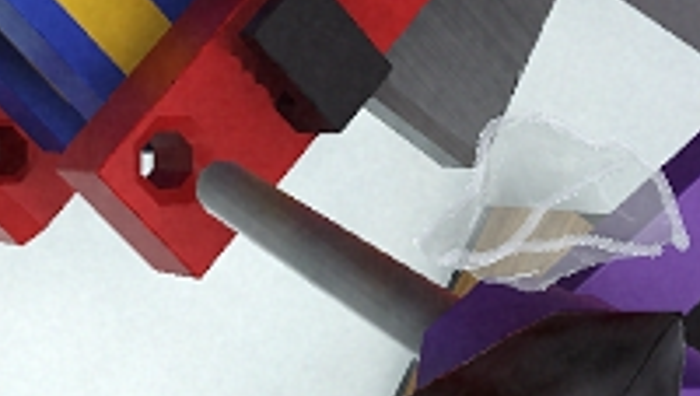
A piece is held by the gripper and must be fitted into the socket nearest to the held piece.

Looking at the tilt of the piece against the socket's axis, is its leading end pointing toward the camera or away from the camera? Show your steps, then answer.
Leading end at (206, 176)
50 mm back along its center line: (397, 302)
If it were straight, that would be at (465, 195)
The difference has a component of 51.3 px toward the camera
At about 9.03 px/mm, that's 51.3 / 9.03 = 5.7 mm
Its back end leans asin(5.7 / 50) = 7° that way, so its leading end points away from the camera
So: Away
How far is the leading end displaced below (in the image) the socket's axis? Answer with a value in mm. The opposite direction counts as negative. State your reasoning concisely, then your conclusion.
Leading end at (206, 176), socket at (174, 160)
Gap along the axis ≈ 18.4 mm
Pushed straight in, it lands at (138, 172)
Its miss has a component of 13.8 px down in the image
Scale that way ≈ 7.91 px/mm
Offset = 13.8 / 7.91 = 1.7 mm
So: 1.7
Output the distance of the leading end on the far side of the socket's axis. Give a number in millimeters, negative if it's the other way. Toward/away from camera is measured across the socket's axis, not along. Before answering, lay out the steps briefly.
Leading end at (206, 176), socket at (174, 160)
Gap along the axis ≈ 18.4 mm
Pushed straight in, it lands at (138, 172)
Its miss has a component of 36.0 px toward the camera
Scale that way ≈ 7.07 px/mm
Offset = 36.0 / 7.07 = 5.1 mm
So: -5.1
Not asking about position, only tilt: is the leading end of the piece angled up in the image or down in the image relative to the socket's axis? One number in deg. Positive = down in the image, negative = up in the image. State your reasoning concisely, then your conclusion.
Leading end at (206, 176)
50 mm back along its center line: (397, 302)
If it were straight, that would be at (465, 195)
The difference has a component of 110.3 px down in the image
At about 11.08 px/mm, that's 110.3 / 11.08 = 10.0 mm
Its back end leans asin(10.0 / 50) = 12° that way, so its leading end points up in the image
So: -12
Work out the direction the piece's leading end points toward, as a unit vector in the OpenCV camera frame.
[-0.36, -0.29, 0.89]
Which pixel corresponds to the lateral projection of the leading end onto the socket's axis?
(245, 164)
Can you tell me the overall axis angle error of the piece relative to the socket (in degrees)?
13°
